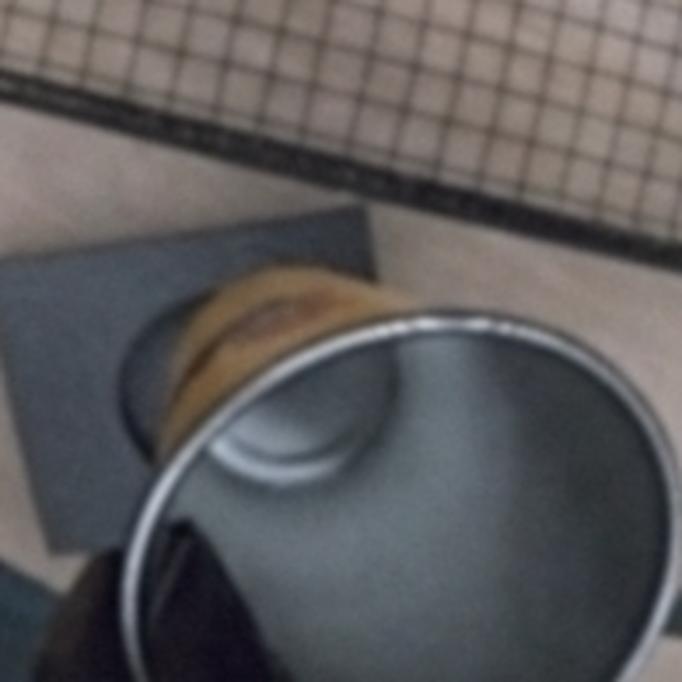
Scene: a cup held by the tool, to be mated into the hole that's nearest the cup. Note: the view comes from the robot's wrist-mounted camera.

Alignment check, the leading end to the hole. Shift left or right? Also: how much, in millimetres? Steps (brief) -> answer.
Leading end at [291, 382], hole at [228, 398]
Gap along the axis ≈ 24.9 mm
Pushed straight in, it lands at [289, 354]
Its miss has a component of 59.2 px right
Scale that way ≈ 3.65 px/mm
Offset = 59.2 / 3.65 = 16.2 mm
So: 16.2 mm left
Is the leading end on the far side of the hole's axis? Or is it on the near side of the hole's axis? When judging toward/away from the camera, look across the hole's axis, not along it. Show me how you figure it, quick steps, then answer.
Leading end at [291, 382], hole at [228, 398]
Gap along the axis ≈ 24.9 mm
Pushed straight in, it lands at [289, 354]
Its miss has a component of 45.6 px to the near side
Scale that way ≈ 3.44 px/mm
Offset = 45.6 / 3.44 = 13.3 mm
So: Near side
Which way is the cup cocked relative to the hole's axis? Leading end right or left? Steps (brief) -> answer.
Leading end at [291, 382]
50 mm back along its center line: [333, 452]
If it were straight, that would be at [297, 458]
The difference has a component of 35.9 px right
At about 5.02 px/mm, that's 35.9 / 5.02 = 7.2 mm
Its rear end leans asin(7.2 / 50) = 8° that way, so its leading end points left
So: Left
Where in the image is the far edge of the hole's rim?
[226, 499]
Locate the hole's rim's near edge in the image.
[231, 290]
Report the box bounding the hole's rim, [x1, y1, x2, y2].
[117, 290, 339, 498]
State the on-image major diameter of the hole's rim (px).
223
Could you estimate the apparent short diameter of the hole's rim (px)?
207
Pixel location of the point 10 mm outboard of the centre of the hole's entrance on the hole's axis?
[227, 410]
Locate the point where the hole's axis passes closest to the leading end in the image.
[224, 430]
